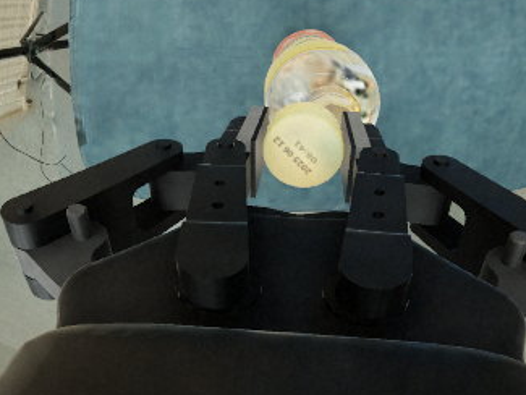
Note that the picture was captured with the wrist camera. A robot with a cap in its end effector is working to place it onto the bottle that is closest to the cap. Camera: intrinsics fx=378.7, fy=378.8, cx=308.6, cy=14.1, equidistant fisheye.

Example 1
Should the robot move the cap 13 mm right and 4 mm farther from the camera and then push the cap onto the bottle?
No. Swing the cap's back end 3 degrees right, pivoting on its leading end. Then make that move, and guide it straight on.

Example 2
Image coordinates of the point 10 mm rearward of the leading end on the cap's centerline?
[303, 146]

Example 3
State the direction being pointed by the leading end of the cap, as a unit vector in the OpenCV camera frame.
[0.01, 0.00, 1.00]

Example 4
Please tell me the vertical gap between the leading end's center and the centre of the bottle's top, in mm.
16

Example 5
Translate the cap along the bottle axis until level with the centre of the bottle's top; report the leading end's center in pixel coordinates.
[302, 126]
